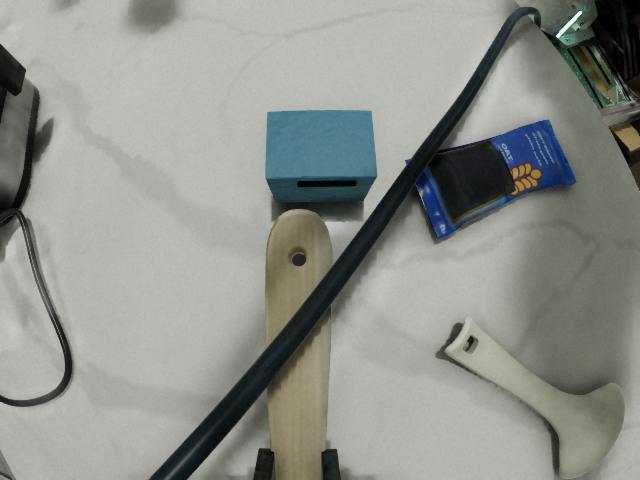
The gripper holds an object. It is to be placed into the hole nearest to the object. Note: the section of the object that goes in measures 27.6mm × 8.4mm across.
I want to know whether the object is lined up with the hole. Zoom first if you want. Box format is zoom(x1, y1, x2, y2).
zoom(140, 120, 470, 450)
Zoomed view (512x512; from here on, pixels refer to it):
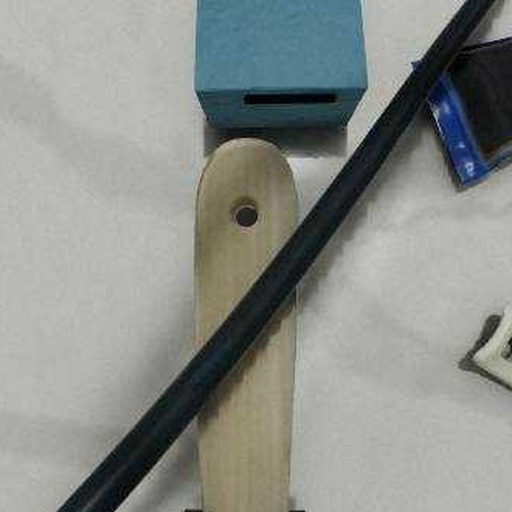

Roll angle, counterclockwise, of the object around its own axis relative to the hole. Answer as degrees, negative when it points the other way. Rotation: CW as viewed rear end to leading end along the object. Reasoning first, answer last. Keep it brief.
Across its leading end, its midline runs from (226, 139) to (272, 141)
Matched to the hole, that would run from (226, 139) to (272, 140)
So it's rolled about 2° clockwise
So: -2

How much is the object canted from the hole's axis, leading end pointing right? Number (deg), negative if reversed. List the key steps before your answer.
Leading end at (249, 140)
50 mm back along its center line: (243, 323)
If it were straight, that would be at (253, 324)
The difference has a component of 10.1 px left
At about 3.74 px/mm, that's 10.1 / 3.74 = 2.7 mm
Its rear end leans asin(2.7 / 50) = 3° that way, so its leading end points right
So: +3

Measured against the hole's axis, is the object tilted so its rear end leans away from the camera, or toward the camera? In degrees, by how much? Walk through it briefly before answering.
If it were straight, the object would be seen about 76° from end-on
It's seen about 77° from end-on
Its rear end leans 77 - 76 = 1° away from the camera, so its leading end points toward the camera
So: Away, 1°

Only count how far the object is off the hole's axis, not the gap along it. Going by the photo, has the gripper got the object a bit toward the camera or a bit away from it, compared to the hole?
A bit toward the camera, 12.1 mm.

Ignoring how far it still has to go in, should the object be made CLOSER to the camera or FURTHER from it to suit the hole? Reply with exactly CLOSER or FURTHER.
FURTHER

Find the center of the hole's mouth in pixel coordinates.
(290, 98)

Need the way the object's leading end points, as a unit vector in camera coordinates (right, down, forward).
[0.03, -0.99, 0.14]

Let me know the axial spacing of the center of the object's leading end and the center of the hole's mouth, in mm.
15.8 mm

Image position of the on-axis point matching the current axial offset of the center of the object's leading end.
(292, 149)

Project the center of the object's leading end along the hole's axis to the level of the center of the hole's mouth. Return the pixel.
(248, 86)

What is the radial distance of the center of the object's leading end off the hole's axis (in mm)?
17.2 mm
